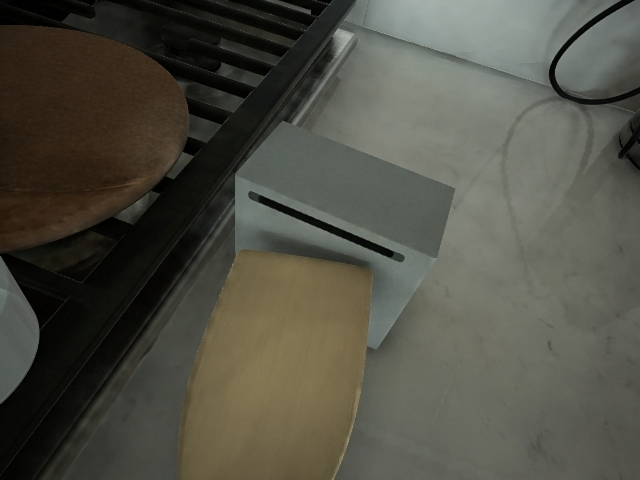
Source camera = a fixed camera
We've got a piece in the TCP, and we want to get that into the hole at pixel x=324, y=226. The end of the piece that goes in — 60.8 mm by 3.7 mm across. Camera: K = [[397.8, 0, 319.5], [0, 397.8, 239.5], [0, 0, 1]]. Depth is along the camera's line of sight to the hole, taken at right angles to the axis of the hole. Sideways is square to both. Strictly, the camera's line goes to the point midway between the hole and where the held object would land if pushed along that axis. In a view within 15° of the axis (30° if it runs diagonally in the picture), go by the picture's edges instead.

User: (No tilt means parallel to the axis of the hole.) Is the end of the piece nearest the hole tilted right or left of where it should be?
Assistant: left
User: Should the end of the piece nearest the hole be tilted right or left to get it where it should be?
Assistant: right
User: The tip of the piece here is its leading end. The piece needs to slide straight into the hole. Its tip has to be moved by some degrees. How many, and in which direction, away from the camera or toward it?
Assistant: 3 degrees, away from the camera.
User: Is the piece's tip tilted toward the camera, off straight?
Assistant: Yes.
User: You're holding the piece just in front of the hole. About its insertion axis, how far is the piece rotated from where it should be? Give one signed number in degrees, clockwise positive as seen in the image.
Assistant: -9°
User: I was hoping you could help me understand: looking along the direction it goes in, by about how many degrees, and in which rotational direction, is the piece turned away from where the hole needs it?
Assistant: 9° counterclockwise
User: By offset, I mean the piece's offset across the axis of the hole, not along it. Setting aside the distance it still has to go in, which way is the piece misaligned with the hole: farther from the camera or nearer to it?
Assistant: Farther
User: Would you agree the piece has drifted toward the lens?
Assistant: No
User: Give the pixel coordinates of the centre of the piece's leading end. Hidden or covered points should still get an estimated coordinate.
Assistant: (305, 257)
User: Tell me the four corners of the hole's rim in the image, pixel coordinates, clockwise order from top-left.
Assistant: (258, 194), (394, 252), (391, 258), (257, 201)
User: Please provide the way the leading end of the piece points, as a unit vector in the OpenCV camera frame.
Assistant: [0.18, -0.80, 0.57]
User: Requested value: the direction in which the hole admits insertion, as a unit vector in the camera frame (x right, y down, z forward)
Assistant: [0.38, -0.68, 0.63]
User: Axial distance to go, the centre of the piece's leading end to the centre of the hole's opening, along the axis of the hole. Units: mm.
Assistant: 7 mm
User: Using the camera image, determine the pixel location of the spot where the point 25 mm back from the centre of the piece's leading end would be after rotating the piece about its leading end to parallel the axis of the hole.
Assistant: (279, 302)
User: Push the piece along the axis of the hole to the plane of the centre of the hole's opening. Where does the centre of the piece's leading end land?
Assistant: (311, 245)
